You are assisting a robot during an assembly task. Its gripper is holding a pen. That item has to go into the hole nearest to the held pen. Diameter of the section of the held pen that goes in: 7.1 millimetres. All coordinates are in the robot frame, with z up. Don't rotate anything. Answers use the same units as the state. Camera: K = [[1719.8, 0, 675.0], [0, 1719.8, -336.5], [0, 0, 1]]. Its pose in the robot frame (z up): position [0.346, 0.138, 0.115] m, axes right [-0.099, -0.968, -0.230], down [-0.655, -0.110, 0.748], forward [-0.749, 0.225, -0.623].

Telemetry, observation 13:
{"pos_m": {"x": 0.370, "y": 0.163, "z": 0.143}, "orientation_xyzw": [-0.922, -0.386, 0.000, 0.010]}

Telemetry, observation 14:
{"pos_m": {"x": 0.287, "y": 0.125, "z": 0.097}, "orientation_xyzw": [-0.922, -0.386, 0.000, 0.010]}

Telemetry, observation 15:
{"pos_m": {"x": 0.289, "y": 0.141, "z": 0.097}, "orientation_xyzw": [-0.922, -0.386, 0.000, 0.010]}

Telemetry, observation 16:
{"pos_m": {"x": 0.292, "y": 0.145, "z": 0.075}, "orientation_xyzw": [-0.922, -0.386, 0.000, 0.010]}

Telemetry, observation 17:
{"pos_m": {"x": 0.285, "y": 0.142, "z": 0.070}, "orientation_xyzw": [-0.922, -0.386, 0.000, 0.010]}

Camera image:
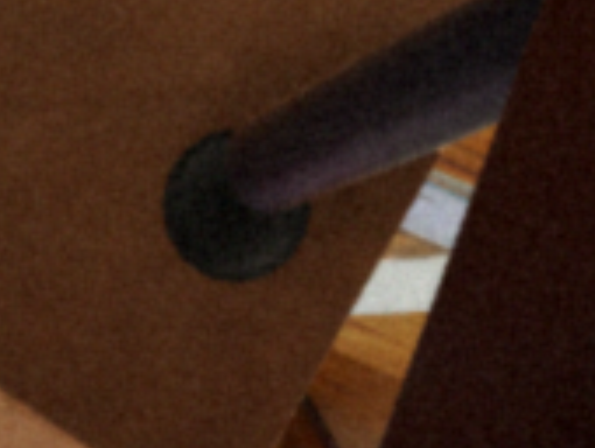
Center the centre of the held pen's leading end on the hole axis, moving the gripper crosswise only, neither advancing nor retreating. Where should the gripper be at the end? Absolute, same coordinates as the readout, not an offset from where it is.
{"x": 0.285, "y": 0.142, "z": 0.072}
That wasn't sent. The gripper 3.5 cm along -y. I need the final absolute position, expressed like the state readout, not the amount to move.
{"x": 0.285, "y": 0.107, "z": 0.070}
